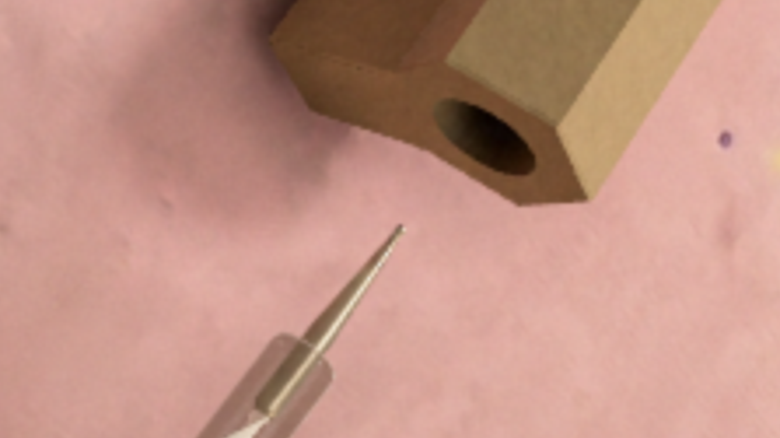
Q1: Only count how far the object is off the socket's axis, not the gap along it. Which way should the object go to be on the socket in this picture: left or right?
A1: right
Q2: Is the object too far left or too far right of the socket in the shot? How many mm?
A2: Left, 1.8 mm
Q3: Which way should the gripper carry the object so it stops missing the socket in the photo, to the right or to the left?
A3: It should carry it to the right.
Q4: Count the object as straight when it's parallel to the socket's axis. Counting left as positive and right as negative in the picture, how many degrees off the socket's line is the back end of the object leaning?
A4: 3°
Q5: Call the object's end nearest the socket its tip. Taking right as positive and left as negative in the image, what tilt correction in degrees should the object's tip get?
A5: -3°
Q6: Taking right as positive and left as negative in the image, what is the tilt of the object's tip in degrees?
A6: 3°
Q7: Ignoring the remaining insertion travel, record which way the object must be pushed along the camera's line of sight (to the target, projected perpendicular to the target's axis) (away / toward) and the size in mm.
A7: Away, 3.8 mm
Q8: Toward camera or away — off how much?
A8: 3.8 mm toward the camera.
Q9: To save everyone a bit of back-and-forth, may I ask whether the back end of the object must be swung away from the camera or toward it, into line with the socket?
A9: Toward
